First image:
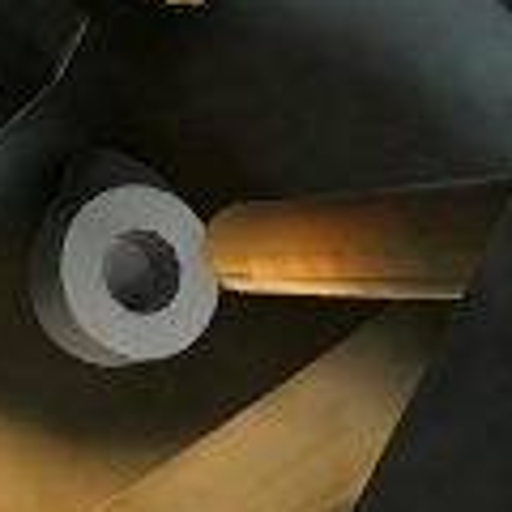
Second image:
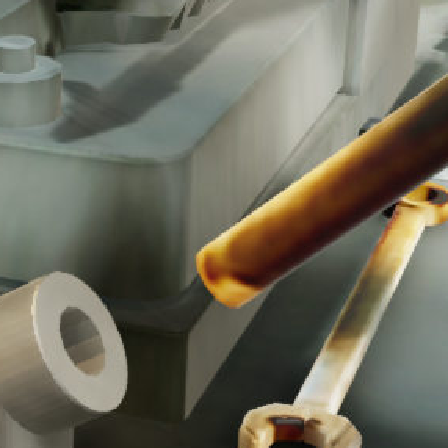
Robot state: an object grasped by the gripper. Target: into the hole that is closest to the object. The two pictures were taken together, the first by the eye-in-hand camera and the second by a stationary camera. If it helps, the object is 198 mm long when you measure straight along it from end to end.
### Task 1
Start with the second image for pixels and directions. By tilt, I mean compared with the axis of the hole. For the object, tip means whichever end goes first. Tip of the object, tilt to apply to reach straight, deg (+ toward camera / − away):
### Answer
2°

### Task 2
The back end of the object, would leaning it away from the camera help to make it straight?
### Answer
Yes

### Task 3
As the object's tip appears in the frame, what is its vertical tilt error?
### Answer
Tip tilted down

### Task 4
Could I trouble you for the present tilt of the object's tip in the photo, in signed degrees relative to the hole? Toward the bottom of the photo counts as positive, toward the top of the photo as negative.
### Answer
+10°

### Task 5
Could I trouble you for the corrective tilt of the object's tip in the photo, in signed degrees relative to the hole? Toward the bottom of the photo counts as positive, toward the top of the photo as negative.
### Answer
-10°
